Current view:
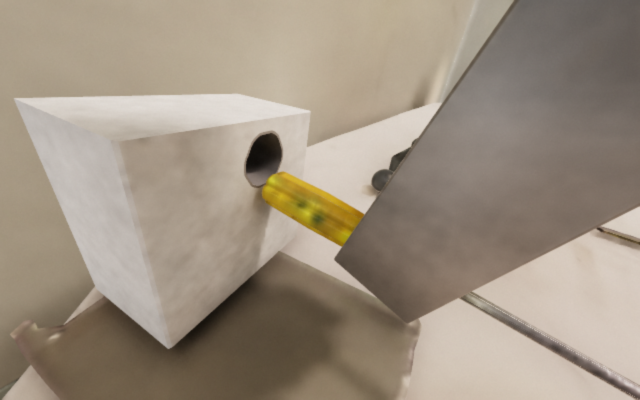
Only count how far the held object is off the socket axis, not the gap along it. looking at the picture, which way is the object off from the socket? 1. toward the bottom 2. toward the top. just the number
1
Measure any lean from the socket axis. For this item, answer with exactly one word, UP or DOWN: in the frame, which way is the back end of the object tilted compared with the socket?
DOWN
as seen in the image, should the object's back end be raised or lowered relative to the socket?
it should be raised.
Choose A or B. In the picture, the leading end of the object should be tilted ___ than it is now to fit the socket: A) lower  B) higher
A
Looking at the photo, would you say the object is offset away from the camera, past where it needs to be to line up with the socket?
Yes
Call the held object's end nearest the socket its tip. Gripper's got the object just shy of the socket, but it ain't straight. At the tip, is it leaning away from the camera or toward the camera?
Away
